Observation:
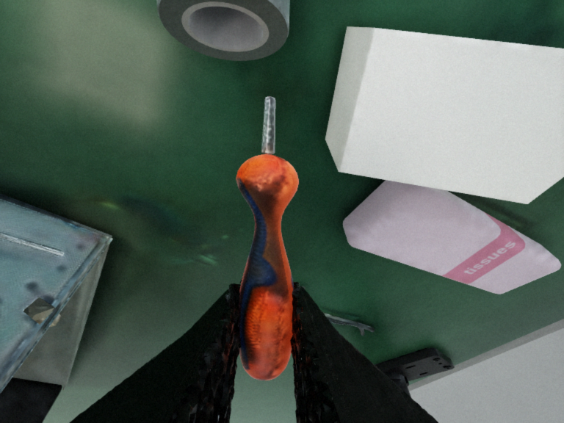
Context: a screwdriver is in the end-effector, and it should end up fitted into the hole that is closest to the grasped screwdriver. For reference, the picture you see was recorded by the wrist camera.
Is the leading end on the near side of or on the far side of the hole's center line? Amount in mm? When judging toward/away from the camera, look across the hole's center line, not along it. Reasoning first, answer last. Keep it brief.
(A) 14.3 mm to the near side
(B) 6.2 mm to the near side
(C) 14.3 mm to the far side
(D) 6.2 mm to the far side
Leading end at [270, 97], hole at [226, 30]
Gap along the axis ≈ 20.2 mm
Pushed straight in, it lands at [271, 22]
Its miss has a component of 13.3 px to the near side
Scale that way ≈ 2.13 px/mm
Offset = 13.3 / 2.13 = 6.2 mm
So: B

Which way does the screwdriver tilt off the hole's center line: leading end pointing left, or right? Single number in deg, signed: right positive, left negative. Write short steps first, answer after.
Leading end at [270, 97]
50 mm back along its center line: [267, 251]
If it were straight, that would be at [267, 261]
The difference has a component of 1.7 px right
At about 2.96 px/mm, that's 1.7 / 2.96 = 0.6 mm
Its tail end leans asin(0.6 / 50) = 1° that way, so its leading end points left
So: -1

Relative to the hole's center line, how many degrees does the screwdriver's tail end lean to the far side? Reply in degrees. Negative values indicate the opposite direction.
+10

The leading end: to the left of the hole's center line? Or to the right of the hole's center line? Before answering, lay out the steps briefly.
Leading end at [270, 97], hole at [226, 30]
Gap along the axis ≈ 20.2 mm
Pushed straight in, it lands at [271, 22]
Its miss has a component of 44.7 px right
Scale that way ≈ 3.46 px/mm
Offset = 44.7 / 3.46 = 12.9 mm
So: Right
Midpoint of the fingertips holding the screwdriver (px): [266, 296]
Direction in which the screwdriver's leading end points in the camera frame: [0.04, -0.96, -0.29]
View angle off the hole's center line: 61 deg
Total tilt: 10 deg
